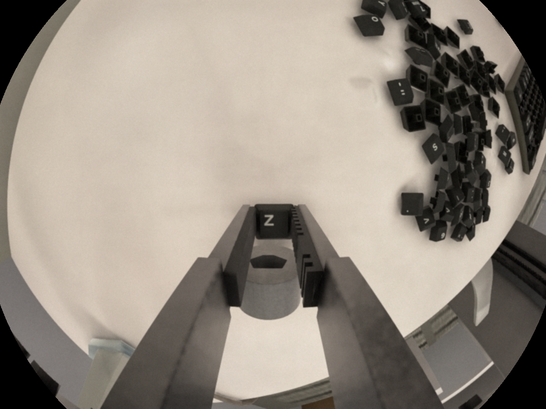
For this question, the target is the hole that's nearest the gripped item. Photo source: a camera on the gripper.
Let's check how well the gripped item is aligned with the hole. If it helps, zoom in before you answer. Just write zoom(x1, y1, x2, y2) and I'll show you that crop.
zoom(220, 200, 320, 300)
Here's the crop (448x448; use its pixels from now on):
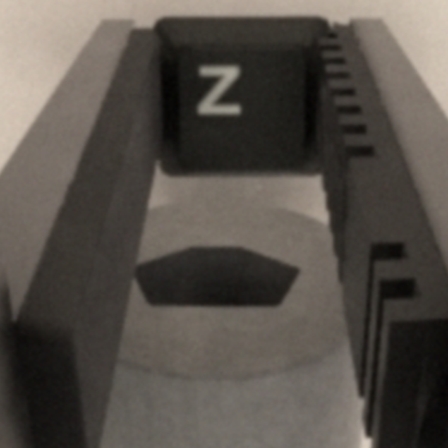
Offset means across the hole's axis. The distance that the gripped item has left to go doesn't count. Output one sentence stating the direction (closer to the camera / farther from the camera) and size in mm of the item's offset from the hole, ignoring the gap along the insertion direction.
The item is 3.3 mm farther from the camera.
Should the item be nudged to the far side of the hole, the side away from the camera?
No
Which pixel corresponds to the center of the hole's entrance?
(215, 275)
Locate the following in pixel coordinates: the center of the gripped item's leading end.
(242, 182)
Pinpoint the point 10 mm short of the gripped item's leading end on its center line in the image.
(242, 97)
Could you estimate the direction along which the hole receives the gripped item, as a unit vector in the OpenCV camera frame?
[-0.01, 0.96, 0.29]
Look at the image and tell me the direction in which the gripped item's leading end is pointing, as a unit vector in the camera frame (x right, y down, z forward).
[0.01, 0.96, 0.29]
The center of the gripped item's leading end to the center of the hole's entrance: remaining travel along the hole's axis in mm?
9.9 mm
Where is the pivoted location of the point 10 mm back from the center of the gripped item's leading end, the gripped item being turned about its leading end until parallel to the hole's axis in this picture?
(243, 97)
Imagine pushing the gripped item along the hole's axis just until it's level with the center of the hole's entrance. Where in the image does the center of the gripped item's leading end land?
(242, 259)
